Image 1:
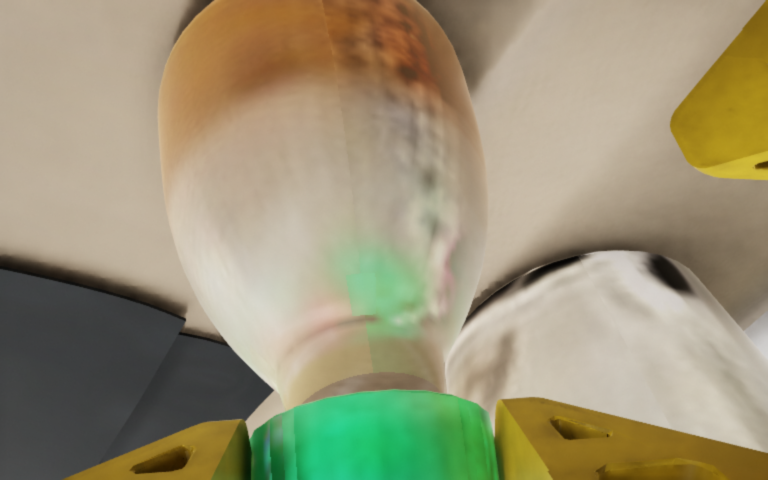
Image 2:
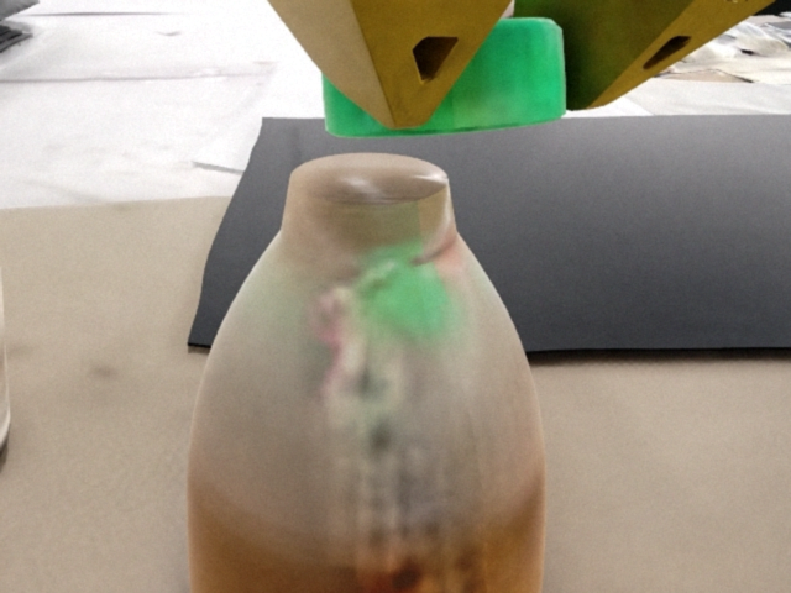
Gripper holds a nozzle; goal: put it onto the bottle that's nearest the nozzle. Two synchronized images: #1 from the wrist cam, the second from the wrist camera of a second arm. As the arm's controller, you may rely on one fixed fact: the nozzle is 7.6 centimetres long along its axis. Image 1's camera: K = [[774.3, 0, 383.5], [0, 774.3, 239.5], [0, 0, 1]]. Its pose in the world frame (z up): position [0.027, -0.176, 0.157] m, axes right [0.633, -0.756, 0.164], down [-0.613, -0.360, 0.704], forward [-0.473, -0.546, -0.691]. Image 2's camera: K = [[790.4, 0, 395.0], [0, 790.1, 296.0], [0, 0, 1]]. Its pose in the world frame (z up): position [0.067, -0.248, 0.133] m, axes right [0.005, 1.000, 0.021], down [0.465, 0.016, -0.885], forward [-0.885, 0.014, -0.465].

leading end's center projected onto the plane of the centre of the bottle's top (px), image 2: (440, 202)
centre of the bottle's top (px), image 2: (369, 176)
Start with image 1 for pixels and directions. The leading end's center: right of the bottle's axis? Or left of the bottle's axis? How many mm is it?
0 mm
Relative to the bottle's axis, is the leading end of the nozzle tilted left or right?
right
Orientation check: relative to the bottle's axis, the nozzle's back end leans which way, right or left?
left
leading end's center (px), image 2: (444, 126)
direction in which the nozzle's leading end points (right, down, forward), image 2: [0.07, 0.96, 0.27]
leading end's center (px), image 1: (370, 431)
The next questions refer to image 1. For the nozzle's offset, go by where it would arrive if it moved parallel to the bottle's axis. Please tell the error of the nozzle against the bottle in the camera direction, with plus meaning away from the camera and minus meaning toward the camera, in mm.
-15 mm
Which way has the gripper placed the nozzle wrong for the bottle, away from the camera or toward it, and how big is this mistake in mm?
Toward the camera, 15 mm.
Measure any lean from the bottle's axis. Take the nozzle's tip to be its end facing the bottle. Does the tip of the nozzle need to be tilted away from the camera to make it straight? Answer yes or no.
yes
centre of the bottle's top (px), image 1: (368, 418)
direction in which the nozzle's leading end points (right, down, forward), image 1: [-0.10, -0.85, 0.52]
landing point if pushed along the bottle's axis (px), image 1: (358, 364)
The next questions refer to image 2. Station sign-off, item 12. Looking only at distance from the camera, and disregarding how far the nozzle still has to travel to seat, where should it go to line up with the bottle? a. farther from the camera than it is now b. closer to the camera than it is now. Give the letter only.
a
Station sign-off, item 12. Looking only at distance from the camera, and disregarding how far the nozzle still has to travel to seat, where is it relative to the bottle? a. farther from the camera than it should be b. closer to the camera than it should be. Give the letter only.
b
